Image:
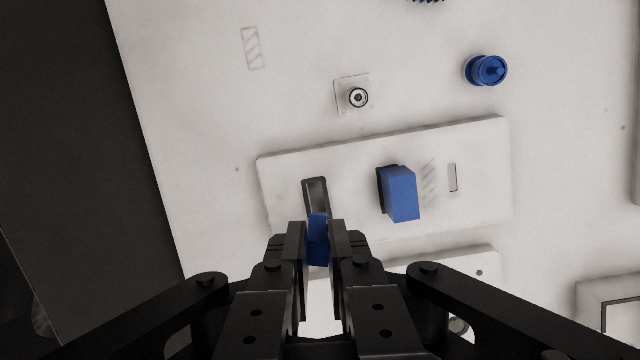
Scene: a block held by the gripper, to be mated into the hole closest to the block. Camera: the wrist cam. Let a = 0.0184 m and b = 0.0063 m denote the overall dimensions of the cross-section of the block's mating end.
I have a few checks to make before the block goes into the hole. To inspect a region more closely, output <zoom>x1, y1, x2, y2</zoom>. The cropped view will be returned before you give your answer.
<zoom>240, 150, 390, 300</zoom>
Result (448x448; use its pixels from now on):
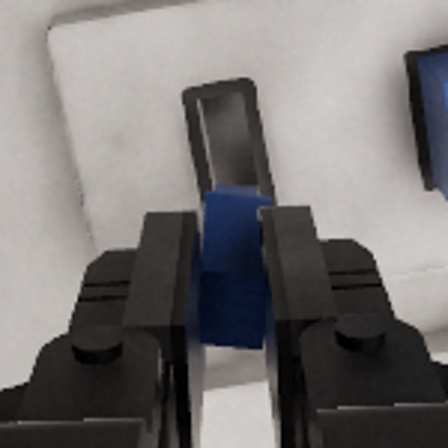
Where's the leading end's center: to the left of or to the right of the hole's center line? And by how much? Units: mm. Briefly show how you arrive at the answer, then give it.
Leading end at (229,245), hole at (229,154)
Gap along the axis ≈ 17.1 mm
Pushed straight in, it lands at (229,204)
Its miss has a component of 1.6 px left
Scale that way ≈ 6.28 px/mm
Offset = 1.6 / 6.28 = 0.3 mm
Answer: left, 0.3 mm
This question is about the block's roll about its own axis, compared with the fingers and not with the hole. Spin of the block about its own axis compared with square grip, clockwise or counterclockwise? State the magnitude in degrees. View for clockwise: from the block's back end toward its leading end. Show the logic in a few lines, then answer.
Across its leading end, its midline runs from (208,243) to (251,247)
Square in the fingers, that would run from (208,246) to (251,244)
So it's rolled about 9° clockwise
Answer: clockwise, 9°
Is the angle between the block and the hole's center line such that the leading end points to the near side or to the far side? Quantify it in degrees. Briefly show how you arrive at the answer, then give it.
If it were straight, the block would be seen about 23° from end-on
It's seen about 18° from end-on
Its back end leans 23 - 18 = 5° to the near side, so its leading end points to the far side
Answer: far side, 5°
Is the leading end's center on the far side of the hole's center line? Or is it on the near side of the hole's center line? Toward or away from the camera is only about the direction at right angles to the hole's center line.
far side
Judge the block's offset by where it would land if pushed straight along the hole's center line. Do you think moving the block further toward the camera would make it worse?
No
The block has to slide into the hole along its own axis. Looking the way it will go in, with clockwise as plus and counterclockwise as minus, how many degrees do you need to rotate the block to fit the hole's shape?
-16°
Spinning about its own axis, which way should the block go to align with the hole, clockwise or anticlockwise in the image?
It should go anticlockwise.
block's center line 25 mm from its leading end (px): (232,306)
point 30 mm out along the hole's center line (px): (231,224)
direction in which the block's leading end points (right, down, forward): [-0.02, -0.18, 0.98]
